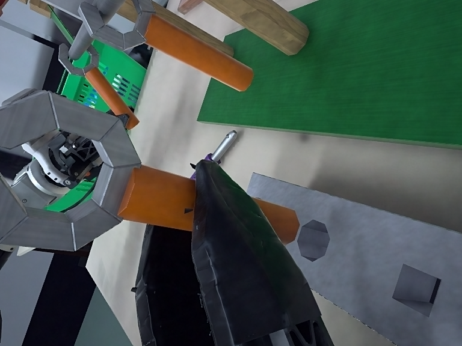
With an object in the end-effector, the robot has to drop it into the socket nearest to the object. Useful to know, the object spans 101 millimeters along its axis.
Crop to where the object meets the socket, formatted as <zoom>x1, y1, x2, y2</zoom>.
<zoom>230, 160, 370, 300</zoom>
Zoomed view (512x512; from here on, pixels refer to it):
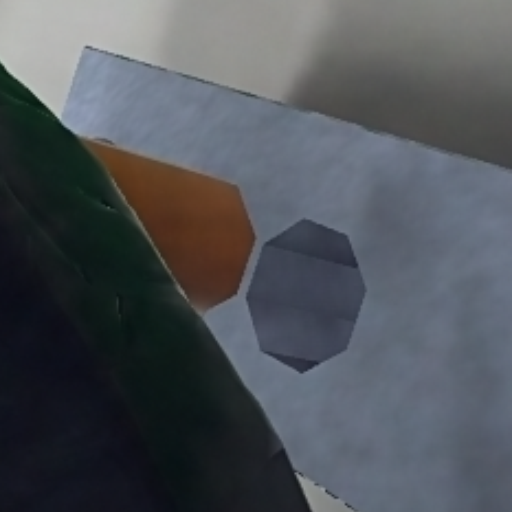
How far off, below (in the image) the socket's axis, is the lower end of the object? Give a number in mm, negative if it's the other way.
-2.8
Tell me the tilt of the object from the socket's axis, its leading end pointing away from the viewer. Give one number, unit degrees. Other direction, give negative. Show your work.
Leading end at (196, 243)
10 mm back along its center line: (135, 228)
If it were straight, that would be at (127, 225)
The difference has a component of 8.3 px toward the viewer
At about 6.22 px/mm, that's 8.3 / 6.22 = 1.3 mm
Its back end leans asin(1.3 / 10) = 7° that way, so its leading end points away from the viewer
Final answer: +7
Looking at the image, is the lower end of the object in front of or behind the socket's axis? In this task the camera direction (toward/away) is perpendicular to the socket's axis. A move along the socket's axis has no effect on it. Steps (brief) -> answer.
Leading end at (196, 243), socket at (303, 294)
Gap along the axis ≈ 25.1 mm
Pushed straight in, it lands at (345, 280)
Its miss has a component of 39.4 px toward the viewer
Scale that way ≈ 6.47 px/mm
Offset = 39.4 / 6.47 = 6.1 mm
Final answer: In front
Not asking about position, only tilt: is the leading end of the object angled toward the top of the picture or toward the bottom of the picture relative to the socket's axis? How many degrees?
Up, 1°
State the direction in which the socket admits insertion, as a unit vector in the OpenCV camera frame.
[0.81, 0.27, 0.53]
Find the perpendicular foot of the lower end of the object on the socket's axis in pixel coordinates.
(154, 259)
